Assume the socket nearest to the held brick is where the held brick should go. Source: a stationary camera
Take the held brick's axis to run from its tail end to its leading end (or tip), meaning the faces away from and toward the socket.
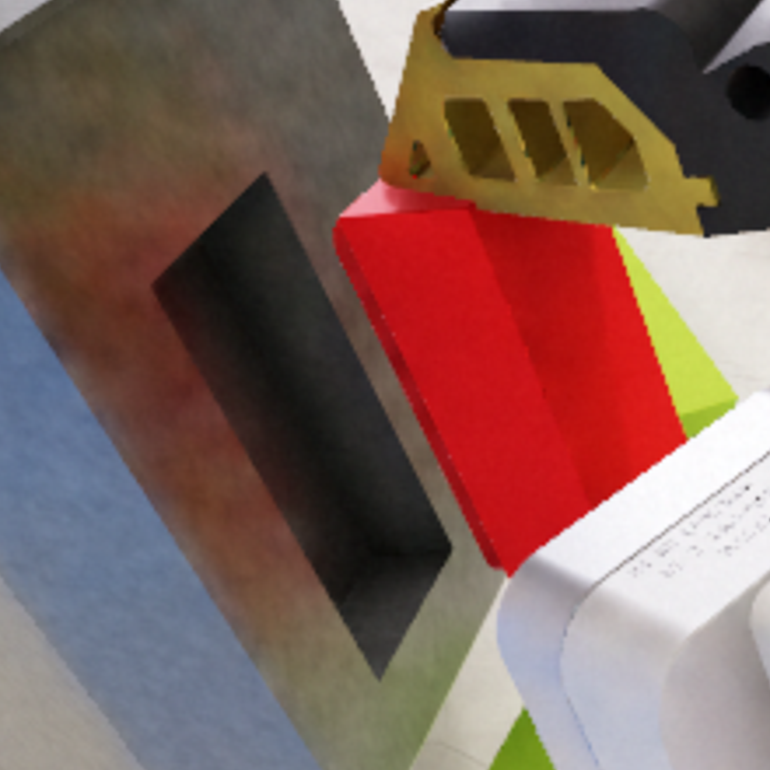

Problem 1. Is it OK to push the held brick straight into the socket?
Not yet. Tilt the held brick's tail end 3.7° up in the image and 6.4° farther from the camera, pivoting on its leading end. Move the held brick 7.3 mm down in the image and 18.3 mm closer to the camera. Then push it straight in.
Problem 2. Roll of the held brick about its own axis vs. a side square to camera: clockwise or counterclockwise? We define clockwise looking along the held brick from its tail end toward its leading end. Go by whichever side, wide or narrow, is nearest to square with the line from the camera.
Counterclockwise
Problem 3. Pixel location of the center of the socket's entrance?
(324, 436)
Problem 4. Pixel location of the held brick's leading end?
(456, 369)
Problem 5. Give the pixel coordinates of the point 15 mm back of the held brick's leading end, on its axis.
(545, 365)
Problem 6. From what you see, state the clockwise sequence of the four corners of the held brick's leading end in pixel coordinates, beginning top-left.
(323, 230), (418, 142), (561, 478), (492, 578)
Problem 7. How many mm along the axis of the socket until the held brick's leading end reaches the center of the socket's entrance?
12.0 mm
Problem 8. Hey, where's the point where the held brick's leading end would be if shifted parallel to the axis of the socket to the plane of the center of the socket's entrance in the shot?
(383, 378)
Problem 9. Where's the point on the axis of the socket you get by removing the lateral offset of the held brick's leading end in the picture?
(402, 427)
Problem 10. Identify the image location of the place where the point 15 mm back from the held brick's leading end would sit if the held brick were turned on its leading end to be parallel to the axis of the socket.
(550, 357)
